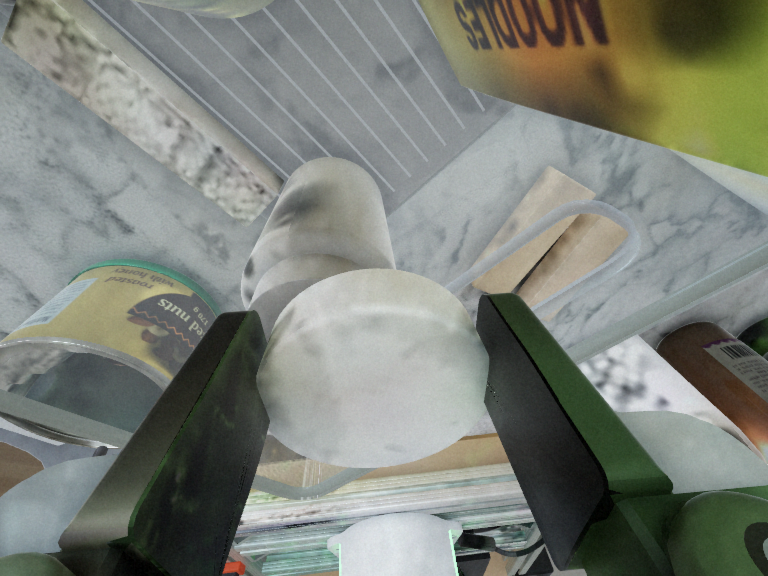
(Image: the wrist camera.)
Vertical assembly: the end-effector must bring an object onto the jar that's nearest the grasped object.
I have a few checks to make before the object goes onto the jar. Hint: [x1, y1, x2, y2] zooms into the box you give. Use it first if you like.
[160, 110, 580, 530]
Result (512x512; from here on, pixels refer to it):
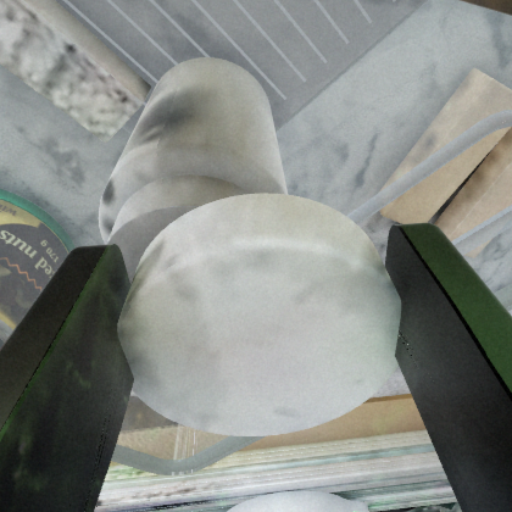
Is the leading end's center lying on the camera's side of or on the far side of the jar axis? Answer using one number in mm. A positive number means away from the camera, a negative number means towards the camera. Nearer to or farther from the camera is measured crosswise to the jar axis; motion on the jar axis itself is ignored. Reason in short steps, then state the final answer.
Leading end at (261, 299), jar at (192, 276)
Gap along the axis ≈ 16.4 mm
Pushed straight on, it lands at (257, 243)
Its miss has a component of 33.9 px towards the camera
Scale that way ≈ 3.22 px/mm
Offset = 33.9 / 3.22 = 10.5 mm
Answer: -10.5
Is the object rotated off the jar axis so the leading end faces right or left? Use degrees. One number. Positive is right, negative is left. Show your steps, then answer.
Leading end at (261, 299)
10 mm back along its center line: (263, 341)
If it were straight, that would be at (264, 344)
The difference has a component of 0.9 px left
At about 5.88 px/mm, that's 0.9 / 5.88 = 0.2 mm
Its rear end leans asin(0.2 / 10) = 1° that way, so its leading end points right
Answer: +1
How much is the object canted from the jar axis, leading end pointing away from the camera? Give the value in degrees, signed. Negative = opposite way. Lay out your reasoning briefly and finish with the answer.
Leading end at (261, 299)
10 mm back along its center line: (263, 341)
If it were straight, that would be at (264, 344)
The difference has a component of 2.8 px towards the camera
At about 3.67 px/mm, that's 2.8 / 3.67 = 0.8 mm
Its rear end leans asin(0.8 / 10) = 5° that way, so its leading end points away from the camera
Answer: +5
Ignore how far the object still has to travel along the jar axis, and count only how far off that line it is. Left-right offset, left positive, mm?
-14.4 mm
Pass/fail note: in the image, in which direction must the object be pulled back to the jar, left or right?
Left
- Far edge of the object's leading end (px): (253, 377)
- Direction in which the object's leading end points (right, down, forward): [-0.07, -0.53, 0.85]
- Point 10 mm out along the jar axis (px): (188, 310)
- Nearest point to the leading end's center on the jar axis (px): (185, 334)
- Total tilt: 5°
